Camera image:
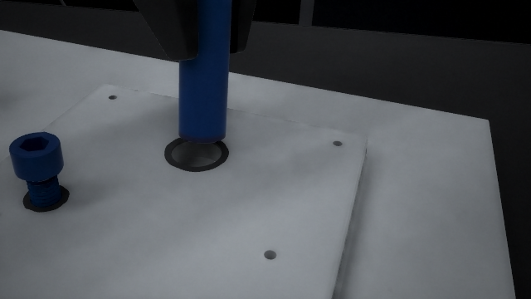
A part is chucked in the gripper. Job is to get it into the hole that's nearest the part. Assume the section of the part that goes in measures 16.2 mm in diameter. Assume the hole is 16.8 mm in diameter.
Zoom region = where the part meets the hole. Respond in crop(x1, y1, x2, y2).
crop(80, 0, 320, 240)
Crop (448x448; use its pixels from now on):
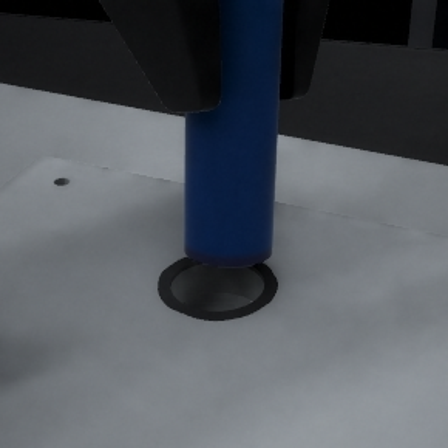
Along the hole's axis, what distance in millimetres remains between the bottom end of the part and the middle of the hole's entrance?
4.2 mm
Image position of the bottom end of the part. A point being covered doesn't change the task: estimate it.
(228, 253)
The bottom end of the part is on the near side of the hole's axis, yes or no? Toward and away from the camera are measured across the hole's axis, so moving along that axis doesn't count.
No
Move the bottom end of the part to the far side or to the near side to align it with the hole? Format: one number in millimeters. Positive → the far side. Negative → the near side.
-3.7
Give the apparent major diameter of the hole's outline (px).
94 px
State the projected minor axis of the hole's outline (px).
53 px
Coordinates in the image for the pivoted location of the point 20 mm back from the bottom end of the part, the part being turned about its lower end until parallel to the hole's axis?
(227, 155)
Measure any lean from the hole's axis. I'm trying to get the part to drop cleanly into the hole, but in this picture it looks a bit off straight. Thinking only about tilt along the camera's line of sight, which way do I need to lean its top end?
Toward the camera
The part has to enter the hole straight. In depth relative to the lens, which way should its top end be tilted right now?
Toward the lens
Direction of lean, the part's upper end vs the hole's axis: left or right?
Right
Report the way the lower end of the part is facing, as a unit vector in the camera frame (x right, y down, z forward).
[-0.07, 0.92, 0.38]
